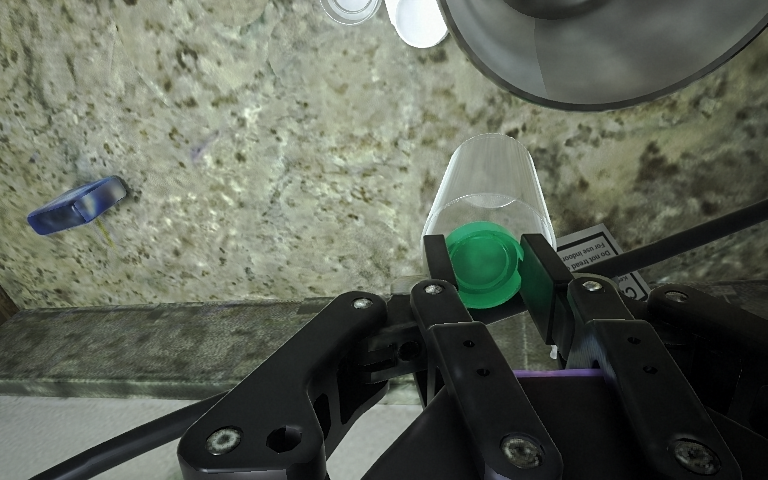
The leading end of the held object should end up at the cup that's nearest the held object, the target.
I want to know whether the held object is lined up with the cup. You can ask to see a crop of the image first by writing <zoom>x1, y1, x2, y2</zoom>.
<zoom>370, 130, 610, 370</zoom>
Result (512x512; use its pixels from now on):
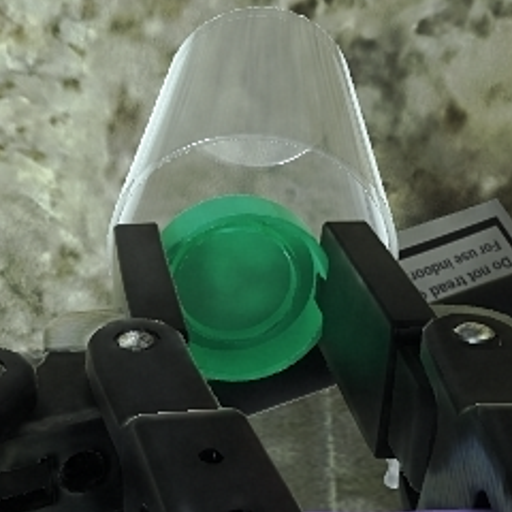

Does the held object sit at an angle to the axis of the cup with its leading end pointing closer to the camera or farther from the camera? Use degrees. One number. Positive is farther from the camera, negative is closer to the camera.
+10
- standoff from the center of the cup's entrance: 16 mm
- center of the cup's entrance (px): (247, 260)
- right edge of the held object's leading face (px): (321, 275)
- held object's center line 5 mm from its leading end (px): (236, 289)
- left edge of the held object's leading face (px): (142, 277)
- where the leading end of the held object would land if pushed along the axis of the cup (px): (235, 225)

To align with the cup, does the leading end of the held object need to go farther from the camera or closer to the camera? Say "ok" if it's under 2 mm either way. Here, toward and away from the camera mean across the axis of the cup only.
farther

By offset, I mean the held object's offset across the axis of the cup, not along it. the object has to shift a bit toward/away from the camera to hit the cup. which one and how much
away, 7 mm
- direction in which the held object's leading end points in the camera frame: [0.01, -0.38, 0.92]

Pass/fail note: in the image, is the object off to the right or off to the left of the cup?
Off to the left

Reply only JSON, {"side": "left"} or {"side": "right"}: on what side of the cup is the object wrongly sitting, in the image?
{"side": "left"}

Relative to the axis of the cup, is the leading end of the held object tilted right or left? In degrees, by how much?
11° left
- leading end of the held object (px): (231, 276)
